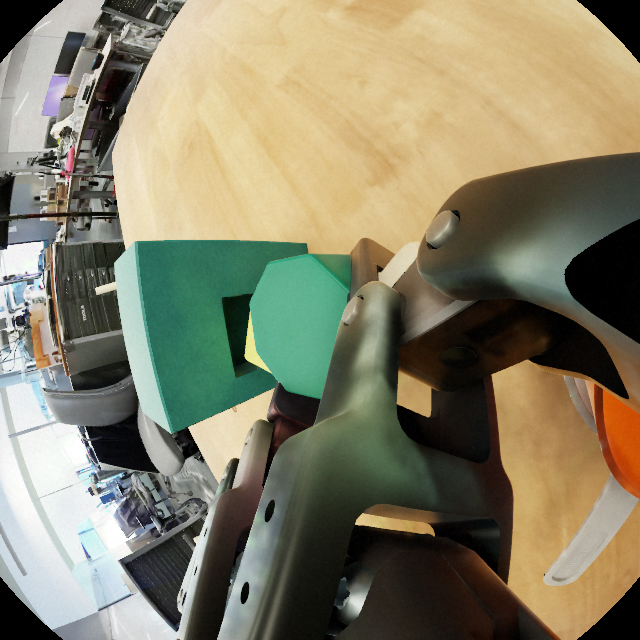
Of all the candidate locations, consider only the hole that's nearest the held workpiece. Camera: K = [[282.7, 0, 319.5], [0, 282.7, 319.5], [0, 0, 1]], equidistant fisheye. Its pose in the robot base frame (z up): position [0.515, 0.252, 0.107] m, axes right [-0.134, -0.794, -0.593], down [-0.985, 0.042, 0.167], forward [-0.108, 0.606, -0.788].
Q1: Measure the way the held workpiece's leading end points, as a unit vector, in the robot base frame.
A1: [0.04, 1.00, -0.03]
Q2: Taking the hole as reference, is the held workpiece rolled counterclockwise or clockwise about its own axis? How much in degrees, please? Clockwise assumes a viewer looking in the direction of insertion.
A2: 0°
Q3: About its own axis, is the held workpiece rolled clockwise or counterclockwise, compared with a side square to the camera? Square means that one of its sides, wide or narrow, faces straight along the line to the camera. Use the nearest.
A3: Counterclockwise
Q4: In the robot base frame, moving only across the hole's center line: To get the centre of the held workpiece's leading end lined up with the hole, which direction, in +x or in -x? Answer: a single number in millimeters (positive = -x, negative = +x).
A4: 7.6
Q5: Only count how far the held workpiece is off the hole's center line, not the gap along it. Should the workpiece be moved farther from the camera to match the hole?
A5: Yes
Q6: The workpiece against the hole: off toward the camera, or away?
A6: toward the camera
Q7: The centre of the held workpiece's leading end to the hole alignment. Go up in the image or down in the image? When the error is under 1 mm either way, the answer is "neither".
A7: Down
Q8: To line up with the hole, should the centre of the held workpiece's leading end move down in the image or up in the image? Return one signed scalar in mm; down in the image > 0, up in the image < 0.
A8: 4.6
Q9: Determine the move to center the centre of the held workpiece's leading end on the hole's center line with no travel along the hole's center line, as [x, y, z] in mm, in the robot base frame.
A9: [-7.6, 0.0, -19.4]
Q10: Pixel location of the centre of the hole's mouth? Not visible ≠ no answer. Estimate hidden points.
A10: (258, 330)
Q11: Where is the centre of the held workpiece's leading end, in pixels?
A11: (293, 317)
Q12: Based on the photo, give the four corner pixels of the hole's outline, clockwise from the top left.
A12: (221, 297), (280, 289), (290, 357), (235, 378)
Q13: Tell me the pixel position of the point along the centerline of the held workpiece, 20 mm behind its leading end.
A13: (340, 317)
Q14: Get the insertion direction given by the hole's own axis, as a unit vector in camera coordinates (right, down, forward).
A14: [-0.79, 0.04, 0.61]
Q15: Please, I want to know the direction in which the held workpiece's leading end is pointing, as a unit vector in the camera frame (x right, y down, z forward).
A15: [-0.78, 0.00, 0.63]
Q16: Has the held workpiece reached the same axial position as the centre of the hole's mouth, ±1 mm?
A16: No
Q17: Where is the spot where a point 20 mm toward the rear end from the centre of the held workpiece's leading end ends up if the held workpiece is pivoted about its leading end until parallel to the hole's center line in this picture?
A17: (341, 314)
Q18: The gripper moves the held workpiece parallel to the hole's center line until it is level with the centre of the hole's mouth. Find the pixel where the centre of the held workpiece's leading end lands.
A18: (225, 322)
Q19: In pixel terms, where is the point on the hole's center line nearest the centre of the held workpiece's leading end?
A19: (328, 328)
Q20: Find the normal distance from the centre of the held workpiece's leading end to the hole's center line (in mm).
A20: 20.9 mm
